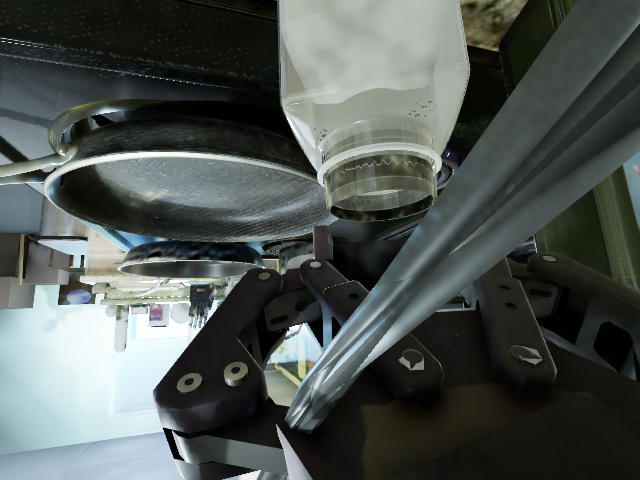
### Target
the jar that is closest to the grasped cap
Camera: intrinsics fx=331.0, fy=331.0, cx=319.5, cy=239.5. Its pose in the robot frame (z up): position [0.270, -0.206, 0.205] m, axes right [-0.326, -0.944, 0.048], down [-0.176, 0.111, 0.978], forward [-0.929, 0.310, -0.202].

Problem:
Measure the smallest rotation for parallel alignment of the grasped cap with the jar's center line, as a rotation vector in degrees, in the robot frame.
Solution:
[3, 7, 0]

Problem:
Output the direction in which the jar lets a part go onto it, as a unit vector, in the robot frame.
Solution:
[0.00, 0.00, -1.00]

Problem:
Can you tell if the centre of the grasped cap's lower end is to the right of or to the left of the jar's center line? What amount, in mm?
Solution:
Right, 0.2 mm

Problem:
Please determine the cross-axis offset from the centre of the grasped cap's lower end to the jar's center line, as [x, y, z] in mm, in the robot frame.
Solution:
[8.2, -0.8, 0.0]

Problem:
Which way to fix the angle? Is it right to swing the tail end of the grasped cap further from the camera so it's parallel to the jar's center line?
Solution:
No

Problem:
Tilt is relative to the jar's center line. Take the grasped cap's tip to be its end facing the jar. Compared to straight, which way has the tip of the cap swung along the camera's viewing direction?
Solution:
Toward the camera

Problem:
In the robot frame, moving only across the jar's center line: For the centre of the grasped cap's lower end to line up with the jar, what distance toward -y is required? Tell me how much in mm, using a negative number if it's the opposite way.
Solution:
0.8

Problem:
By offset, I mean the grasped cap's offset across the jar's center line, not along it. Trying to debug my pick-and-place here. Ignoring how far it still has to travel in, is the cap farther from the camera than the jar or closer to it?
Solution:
Farther

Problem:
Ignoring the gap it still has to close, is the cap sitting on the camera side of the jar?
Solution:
No

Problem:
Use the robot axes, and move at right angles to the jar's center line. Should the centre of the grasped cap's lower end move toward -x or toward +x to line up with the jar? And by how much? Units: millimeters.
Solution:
+x, 8.2 mm

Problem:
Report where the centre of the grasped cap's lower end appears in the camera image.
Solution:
[384, 244]

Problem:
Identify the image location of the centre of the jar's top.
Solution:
[380, 207]

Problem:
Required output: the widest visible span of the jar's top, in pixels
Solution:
111 px

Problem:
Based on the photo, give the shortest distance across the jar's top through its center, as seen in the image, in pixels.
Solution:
31 px

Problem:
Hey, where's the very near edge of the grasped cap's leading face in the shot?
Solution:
[384, 240]

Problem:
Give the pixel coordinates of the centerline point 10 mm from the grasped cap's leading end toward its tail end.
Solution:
[385, 265]

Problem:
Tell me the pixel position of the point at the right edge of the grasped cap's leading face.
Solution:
[446, 240]

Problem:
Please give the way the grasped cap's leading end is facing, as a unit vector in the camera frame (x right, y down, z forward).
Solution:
[-0.04, -1.00, 0.08]

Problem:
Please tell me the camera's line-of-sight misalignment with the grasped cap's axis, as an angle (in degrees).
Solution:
87°

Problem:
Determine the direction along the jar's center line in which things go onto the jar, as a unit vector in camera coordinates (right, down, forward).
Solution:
[-0.05, -0.98, 0.20]

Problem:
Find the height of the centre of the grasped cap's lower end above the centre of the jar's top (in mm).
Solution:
15.3 mm

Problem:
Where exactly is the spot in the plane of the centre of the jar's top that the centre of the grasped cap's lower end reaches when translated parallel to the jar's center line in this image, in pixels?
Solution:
[381, 212]

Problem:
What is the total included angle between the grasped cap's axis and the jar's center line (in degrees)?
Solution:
7°
